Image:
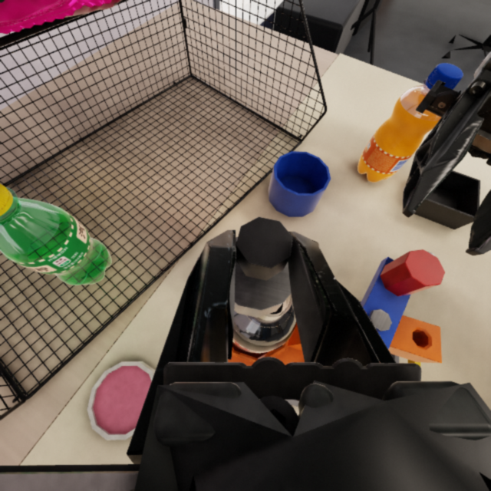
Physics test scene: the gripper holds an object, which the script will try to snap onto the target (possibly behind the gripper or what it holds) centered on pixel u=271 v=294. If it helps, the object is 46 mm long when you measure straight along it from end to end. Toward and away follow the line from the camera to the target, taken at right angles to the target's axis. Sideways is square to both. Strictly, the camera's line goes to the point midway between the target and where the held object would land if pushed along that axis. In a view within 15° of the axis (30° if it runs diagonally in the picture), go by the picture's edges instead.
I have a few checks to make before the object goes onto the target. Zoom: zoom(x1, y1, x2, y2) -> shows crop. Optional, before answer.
zoom(200, 210, 320, 330)
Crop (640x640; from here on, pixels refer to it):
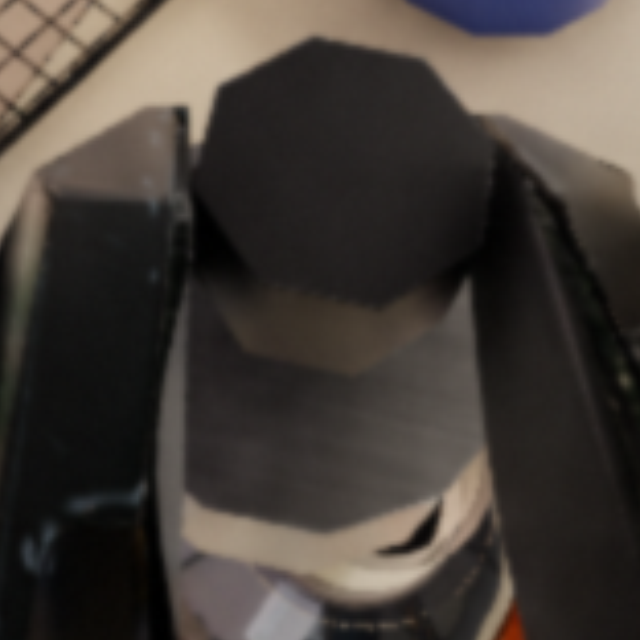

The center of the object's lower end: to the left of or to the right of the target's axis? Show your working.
Lower end at (290, 374), target at (382, 453)
Gap along the axis ≈ 11.6 mm
Pushed straight on, it lands at (281, 404)
Its miss has a component of 112.3 px left
Scale that way ≈ 9.31 px/mm
Offset = 112.3 / 9.31 = 12.1 mm
Final answer: Left

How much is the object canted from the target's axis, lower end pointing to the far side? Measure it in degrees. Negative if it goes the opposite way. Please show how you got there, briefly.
If it were straight, the object would be seen about 17° from end-on
It's seen about 19° from end-on
Its rear end leans 19 - 17 = 2° to the far side, so its lower end points to the near side
Final answer: -2

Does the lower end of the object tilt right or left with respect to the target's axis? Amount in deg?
Right, 1°

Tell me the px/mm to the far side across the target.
9.0

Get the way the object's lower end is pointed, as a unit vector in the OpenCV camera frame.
[-0.05, 0.44, 0.89]

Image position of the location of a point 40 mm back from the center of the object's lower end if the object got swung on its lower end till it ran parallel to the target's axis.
(339, 217)
